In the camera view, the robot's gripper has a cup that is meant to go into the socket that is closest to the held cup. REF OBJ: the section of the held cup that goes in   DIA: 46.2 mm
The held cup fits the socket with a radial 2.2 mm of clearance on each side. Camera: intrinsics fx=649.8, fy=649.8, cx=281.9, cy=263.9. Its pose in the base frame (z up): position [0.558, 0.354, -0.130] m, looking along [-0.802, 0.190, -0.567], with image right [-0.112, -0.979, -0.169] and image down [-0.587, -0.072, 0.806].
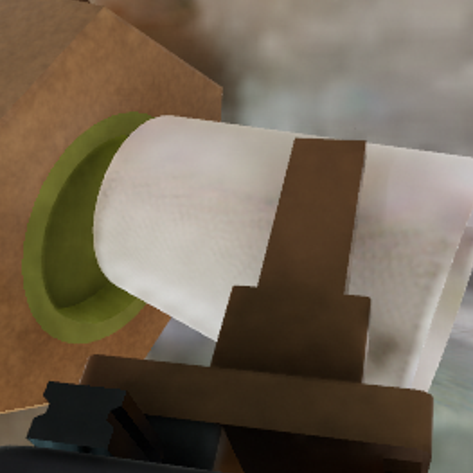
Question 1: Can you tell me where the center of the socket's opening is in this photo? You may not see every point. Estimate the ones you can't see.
x=117, y=231
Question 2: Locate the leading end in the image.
x=150, y=203
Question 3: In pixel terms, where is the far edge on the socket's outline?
x=168, y=247
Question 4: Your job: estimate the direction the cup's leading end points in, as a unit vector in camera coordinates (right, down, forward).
[-0.89, -0.31, 0.33]
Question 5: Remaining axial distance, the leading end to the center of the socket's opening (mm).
9 mm
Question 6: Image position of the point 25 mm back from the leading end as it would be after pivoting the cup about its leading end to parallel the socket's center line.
x=235, y=233
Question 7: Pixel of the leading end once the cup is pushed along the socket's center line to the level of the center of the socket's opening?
x=122, y=193
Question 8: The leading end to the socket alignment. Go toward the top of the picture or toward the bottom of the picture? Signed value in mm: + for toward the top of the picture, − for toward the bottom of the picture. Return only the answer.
-10
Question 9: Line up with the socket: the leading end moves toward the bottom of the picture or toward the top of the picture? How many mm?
10 mm down
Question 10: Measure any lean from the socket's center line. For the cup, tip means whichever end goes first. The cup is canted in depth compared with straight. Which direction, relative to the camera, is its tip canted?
Toward the camera
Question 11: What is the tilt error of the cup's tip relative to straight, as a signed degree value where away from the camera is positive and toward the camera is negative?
-3°
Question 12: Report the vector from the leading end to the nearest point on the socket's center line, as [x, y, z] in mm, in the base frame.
[-7.9, 2.0, 6.3]
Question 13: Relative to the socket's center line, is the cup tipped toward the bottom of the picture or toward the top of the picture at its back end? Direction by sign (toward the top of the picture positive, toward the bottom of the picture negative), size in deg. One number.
1
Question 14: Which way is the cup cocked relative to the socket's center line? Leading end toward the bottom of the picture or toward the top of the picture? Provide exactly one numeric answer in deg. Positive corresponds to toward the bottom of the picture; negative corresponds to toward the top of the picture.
1
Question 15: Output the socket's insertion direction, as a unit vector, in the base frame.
[-0.02, 0.95, -0.32]
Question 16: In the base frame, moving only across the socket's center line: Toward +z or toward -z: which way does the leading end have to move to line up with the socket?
+z
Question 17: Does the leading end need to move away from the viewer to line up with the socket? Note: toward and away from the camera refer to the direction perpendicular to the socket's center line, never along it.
Yes
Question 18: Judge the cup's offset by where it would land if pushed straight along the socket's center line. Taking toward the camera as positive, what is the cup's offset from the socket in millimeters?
4 mm
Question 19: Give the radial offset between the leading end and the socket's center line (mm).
10
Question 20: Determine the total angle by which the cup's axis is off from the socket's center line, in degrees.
3
